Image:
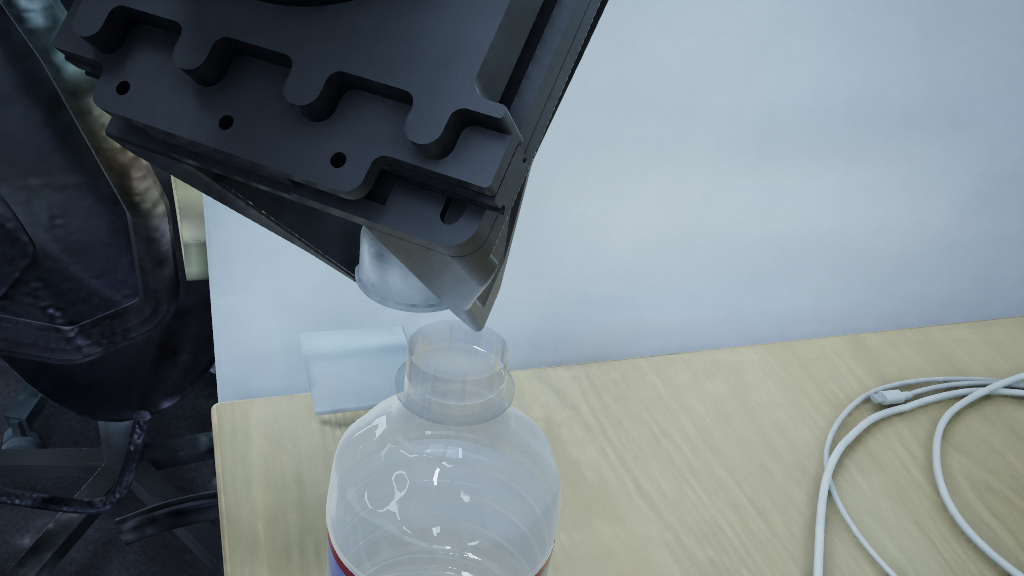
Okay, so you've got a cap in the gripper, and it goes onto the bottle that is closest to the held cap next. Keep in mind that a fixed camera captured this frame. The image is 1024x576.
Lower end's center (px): [418, 276]
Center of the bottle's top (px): [458, 347]
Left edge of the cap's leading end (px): [355, 272]
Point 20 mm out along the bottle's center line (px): [464, 279]
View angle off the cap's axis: 55.8°
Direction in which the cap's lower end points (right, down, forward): [-0.09, 0.82, 0.57]
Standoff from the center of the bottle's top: 23 mm
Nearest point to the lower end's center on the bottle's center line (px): [465, 268]
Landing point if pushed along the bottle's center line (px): [413, 356]

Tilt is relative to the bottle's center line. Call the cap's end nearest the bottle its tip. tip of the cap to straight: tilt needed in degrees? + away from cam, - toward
-1.8°

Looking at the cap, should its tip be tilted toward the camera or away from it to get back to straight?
toward

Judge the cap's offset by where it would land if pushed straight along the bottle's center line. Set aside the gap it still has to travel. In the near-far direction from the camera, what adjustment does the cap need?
Move it farther from the camera.

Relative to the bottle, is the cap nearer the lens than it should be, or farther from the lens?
Nearer
